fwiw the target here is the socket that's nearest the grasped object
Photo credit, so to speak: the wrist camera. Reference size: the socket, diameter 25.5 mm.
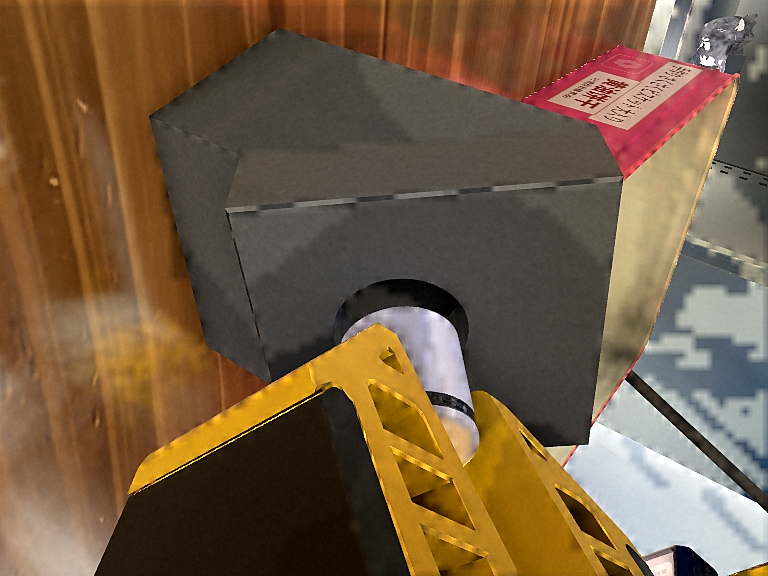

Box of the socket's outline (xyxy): [333, 278, 468, 380]
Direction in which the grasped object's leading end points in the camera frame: [-0.09, -0.71, 0.70]
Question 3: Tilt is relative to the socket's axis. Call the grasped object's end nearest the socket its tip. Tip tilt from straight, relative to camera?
7° toward the camera.
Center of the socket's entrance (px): (400, 332)
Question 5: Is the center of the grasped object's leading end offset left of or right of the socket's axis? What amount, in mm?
Left, 0.5 mm
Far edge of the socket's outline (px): (402, 380)
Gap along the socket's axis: 5.4 mm
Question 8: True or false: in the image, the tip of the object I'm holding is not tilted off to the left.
False
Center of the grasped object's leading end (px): (398, 345)
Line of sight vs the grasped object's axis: 50°
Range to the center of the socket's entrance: 13.8 cm
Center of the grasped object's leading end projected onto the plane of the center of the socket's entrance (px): (398, 325)
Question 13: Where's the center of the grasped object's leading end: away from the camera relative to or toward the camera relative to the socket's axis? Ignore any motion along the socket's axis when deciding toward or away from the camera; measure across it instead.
Toward
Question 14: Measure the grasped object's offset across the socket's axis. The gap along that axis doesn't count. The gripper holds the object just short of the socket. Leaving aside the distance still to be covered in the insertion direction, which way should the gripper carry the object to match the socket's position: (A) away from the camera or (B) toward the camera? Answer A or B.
A
